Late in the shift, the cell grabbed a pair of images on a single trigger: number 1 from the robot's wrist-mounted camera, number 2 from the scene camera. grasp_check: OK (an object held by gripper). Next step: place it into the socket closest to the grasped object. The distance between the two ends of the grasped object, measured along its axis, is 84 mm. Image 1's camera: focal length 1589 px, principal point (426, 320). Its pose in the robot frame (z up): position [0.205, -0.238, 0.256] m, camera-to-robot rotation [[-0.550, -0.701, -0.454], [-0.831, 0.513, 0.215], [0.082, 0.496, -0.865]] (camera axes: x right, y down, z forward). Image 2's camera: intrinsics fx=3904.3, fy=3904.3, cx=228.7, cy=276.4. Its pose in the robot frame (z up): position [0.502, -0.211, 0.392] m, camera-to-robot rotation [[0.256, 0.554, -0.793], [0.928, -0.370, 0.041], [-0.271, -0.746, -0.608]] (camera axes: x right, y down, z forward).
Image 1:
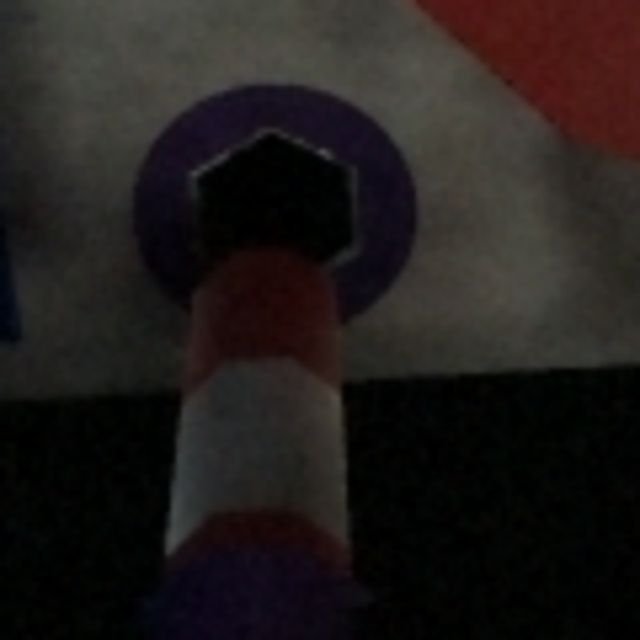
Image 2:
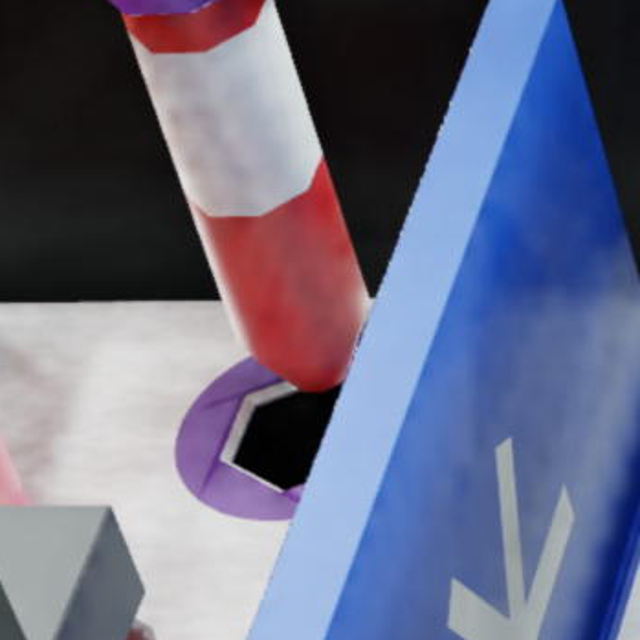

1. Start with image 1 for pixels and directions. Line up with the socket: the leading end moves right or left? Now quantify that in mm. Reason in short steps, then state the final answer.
Leading end at (268, 273), socket at (275, 217)
Gap along the axis ≈ 2.9 mm
Pushed straight in, it lands at (268, 261)
Its miss has a component of 6.8 px left
Scale that way ≈ 8.6 px/mm
Offset = 6.8 / 8.6 = 0.8 mm
So: right, 0.8 mm
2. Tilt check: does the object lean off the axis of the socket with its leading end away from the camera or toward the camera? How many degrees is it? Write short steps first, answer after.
If it were straight, the object would be seen about 28° from end-on
It's seen about 28° from end-on
Its rear end leans 28 - 28 = 0°
So: 0°
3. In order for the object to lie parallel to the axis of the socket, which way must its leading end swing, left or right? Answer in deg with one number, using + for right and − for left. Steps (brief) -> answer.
Leading end at (268, 273)
50 mm back along its center line: (260, 539)
If it were straight, that would be at (266, 537)
The difference has a component of 5.4 px left
At about 11.31 px/mm, that's 5.4 / 11.31 = 0.5 mm
Its rear end leans asin(0.5 / 50) = 1° that way, so its leading end points right
So: -1
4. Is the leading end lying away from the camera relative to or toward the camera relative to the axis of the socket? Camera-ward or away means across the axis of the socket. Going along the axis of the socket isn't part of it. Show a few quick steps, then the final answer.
Image 1: leading end at (268, 273), socket at (275, 217)
Image 2: leading end at (321, 374), socket at (305, 424)
Let g be the gap along the axis, d the offset away from image 1's camera, and s the offset to the right in image 1
s ≈ -0.8 mm
In image 1 it looks 6.4 mm out along the axis: 0.44 g + 0.9 d = 6.4
In image 2 it looks 5.1 mm out along the axis: 0.77 g + 0.54 d + 0.35 s = 5.1
Solving: g = 3.0 mm, d = 5.6 mm
So: away
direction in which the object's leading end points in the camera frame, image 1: [-0.07, -0.50, 0.86]
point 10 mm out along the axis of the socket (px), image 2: (284, 363)
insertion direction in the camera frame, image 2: [0.27, 0.75, 0.61]
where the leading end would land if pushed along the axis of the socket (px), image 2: (327, 392)
